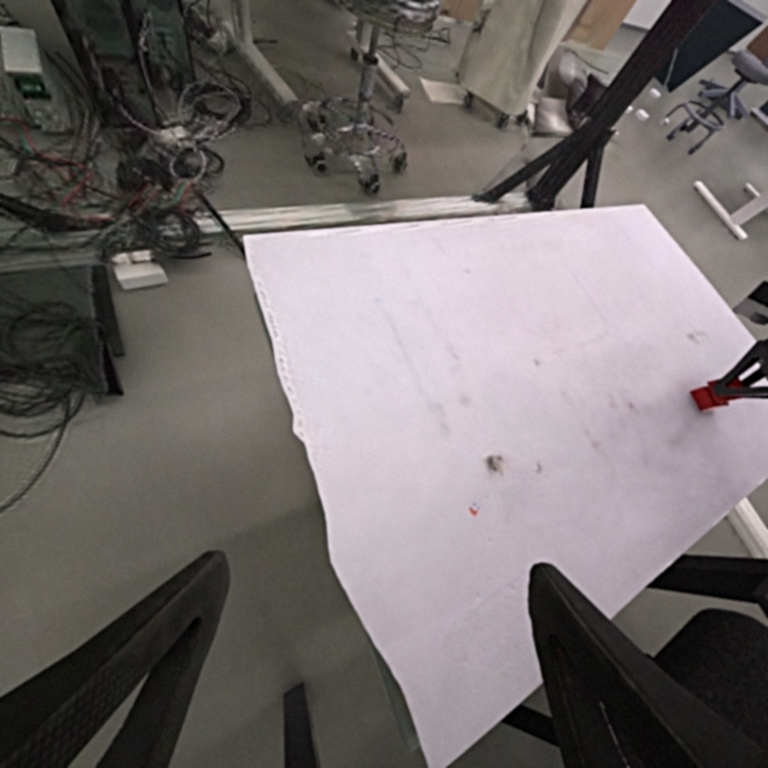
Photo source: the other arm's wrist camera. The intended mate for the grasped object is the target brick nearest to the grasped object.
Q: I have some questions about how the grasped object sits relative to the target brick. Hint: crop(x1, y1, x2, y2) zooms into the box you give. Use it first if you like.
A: crop(668, 360, 768, 460)
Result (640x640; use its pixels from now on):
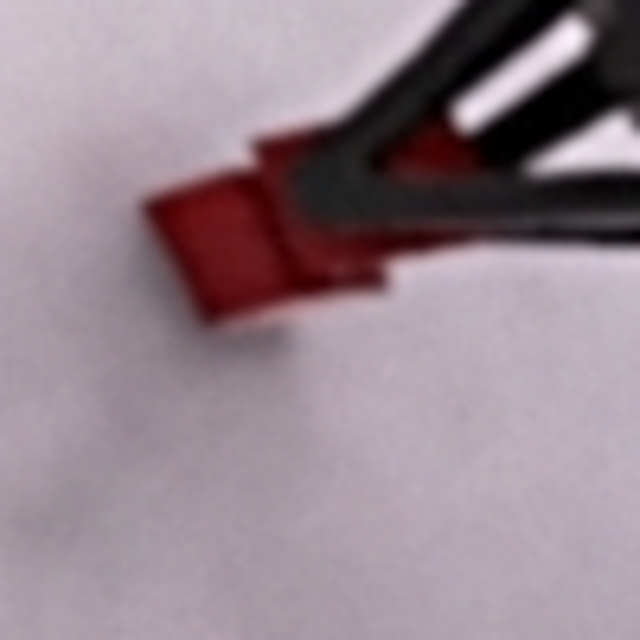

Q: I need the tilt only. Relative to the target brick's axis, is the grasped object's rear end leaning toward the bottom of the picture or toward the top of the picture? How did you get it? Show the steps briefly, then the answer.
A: Leading end at [320, 201]
20 mm back along its center line: [435, 175]
If it were straight, that would be at [431, 165]
The difference has a component of 11.3 px toward the bottom of the picture
At about 5.29 px/mm, that's 11.3 / 5.29 = 2.1 mm
Its rear end leans asin(2.1 / 20) = 6° that way, so its leading end points toward the top of the picture
Final answer: down

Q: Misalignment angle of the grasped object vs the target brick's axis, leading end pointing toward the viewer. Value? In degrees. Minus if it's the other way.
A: -2

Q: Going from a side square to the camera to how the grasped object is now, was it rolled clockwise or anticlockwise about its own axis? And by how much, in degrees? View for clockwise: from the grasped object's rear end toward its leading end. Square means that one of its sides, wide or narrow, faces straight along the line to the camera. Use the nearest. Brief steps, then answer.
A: Across its leading end, its midline runs from [290, 133] to [351, 270]
Square to the camera, that would run from [288, 133] to [353, 270]
So it's rolled about 2° clockwise
Final answer: 2° clockwise

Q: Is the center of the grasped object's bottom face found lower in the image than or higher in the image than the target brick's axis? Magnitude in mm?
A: 4.8 mm higher

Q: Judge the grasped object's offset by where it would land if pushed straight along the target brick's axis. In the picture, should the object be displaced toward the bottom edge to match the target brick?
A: Yes

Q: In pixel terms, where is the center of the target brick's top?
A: [321, 225]

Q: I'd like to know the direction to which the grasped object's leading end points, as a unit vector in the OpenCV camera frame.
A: [-0.27, 0.29, 0.92]

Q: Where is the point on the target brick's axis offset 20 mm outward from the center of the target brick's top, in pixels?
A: [431, 191]

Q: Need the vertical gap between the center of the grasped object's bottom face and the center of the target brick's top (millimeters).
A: 4.6

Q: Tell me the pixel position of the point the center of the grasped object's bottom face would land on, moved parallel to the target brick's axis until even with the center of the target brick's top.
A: [296, 209]
